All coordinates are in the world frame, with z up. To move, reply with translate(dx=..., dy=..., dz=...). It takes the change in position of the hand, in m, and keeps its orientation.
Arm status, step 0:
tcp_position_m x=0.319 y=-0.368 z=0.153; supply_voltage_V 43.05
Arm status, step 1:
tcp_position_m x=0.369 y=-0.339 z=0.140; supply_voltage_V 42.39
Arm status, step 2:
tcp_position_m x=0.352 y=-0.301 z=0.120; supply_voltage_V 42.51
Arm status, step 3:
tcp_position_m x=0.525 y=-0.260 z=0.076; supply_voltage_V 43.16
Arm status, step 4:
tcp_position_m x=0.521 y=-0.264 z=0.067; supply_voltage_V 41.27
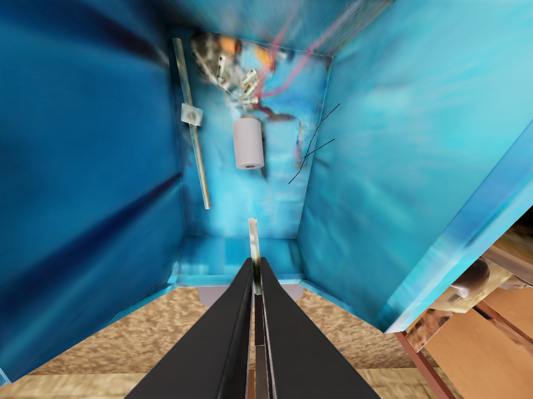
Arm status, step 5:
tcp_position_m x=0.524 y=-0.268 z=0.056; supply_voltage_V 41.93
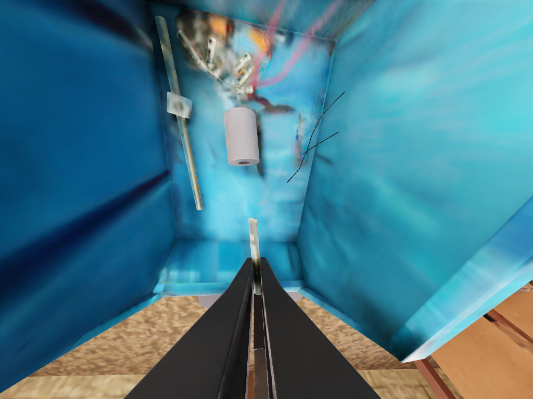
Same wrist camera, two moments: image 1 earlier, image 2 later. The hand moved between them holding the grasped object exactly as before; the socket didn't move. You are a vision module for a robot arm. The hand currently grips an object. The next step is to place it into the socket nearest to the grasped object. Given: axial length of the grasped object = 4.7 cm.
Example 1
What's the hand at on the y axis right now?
-0.268 m

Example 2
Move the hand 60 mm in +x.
translate(dx=0.060, dy=0.000, dz=0.000)

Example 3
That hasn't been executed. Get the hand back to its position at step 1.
translate(dx=-0.155, dy=-0.071, dz=0.084)

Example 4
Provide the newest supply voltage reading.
41.93 V
